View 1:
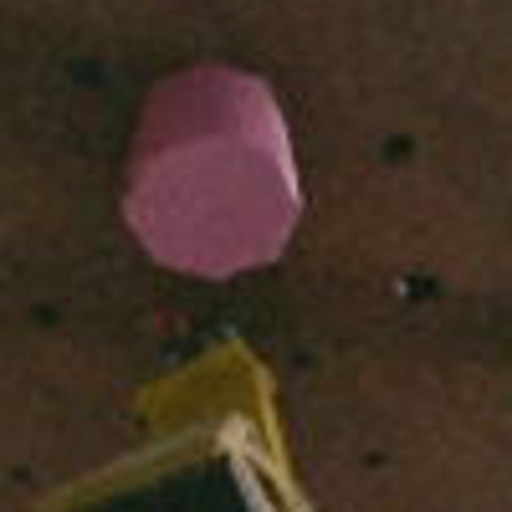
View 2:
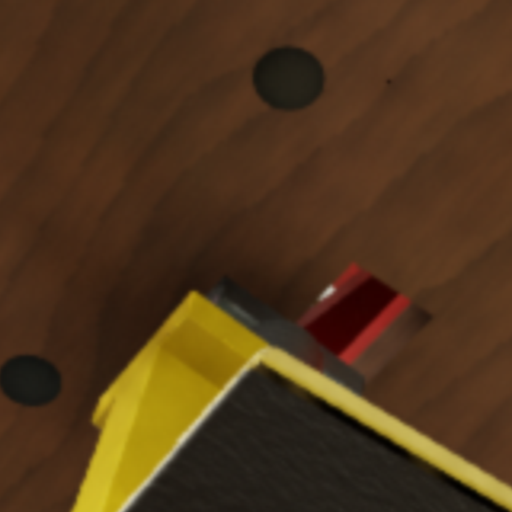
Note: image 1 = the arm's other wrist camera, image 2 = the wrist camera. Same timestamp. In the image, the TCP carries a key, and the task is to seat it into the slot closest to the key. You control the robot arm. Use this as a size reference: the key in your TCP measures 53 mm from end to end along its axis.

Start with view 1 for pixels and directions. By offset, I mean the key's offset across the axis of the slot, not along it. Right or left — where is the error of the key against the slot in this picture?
Right

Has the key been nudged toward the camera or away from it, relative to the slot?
Toward it

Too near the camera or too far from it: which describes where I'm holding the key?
Too near the camera.

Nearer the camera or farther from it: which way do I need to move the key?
Farther from it.

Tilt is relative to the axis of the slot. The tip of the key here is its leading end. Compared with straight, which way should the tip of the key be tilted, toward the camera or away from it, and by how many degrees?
Toward the camera, 3°

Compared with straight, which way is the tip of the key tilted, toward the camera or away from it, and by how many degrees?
Away from the camera, 3°

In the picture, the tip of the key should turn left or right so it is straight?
right

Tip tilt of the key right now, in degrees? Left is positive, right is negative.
+7°

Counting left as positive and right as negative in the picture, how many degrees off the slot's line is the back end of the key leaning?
-7°
